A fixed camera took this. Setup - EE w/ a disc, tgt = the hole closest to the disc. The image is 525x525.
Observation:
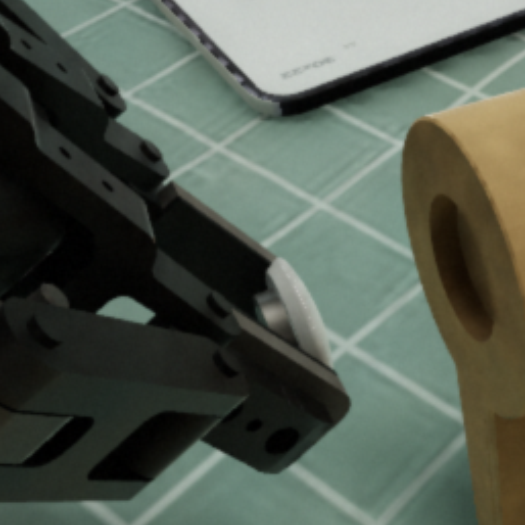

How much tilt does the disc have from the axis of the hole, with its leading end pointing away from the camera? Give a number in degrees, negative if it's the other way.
-4.5
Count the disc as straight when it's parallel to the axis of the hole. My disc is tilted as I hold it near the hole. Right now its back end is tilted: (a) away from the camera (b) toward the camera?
a
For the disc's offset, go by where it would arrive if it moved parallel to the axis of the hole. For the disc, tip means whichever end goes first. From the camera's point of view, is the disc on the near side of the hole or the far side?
The far side.
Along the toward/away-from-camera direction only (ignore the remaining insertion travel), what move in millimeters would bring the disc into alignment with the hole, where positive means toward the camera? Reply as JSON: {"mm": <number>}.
{"mm": 3.8}
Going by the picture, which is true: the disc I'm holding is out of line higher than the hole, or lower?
lower
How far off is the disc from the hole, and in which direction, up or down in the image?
1.3 mm down
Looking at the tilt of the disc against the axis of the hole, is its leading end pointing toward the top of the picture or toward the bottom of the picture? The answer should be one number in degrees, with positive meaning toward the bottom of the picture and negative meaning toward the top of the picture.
-4.2
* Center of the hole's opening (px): x=460, y=267
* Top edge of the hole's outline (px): x=437, y=194
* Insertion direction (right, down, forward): [0.90, -0.24, 0.38]
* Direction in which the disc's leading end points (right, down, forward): [0.89, -0.32, 0.31]
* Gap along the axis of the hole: 30.1 mm
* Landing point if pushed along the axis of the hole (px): x=457, y=275
